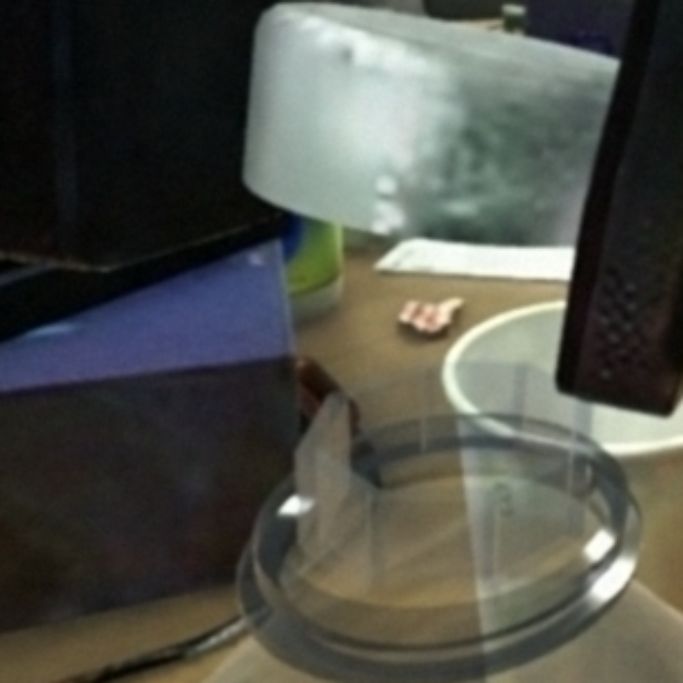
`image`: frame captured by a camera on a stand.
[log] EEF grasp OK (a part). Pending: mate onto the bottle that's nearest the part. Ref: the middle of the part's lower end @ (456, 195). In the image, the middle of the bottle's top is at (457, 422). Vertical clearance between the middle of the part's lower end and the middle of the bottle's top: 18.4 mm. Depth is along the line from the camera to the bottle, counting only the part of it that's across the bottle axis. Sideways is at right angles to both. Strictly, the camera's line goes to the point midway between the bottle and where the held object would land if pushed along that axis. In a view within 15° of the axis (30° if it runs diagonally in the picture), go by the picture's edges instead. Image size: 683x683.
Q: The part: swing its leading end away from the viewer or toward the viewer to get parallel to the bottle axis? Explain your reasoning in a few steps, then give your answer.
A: Leading end at (456, 195)
10 mm back along its center line: (477, 57)
If it were straight, that would be at (458, 56)
The difference has a component of 2.9 px away from the viewer
At about 2.78 px/mm, that's 2.9 / 2.78 = 1.0 mm
Its rear end leans asin(1.0 / 10) = 6° that way, so its leading end points toward the viewer
Answer: Away
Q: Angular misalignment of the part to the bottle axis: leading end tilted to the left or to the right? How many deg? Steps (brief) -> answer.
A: Leading end at (456, 195)
10 mm back along its center line: (477, 57)
If it were straight, that would be at (458, 56)
The difference has a component of 18.8 px to the right
At about 15.78 px/mm, that's 18.8 / 15.78 = 1.2 mm
Its rear end leans asin(1.2 / 10) = 7° that way, so its leading end points to the left
Answer: Left, 7°
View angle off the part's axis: 77°
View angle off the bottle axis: 59°
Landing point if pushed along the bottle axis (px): (452, 422)
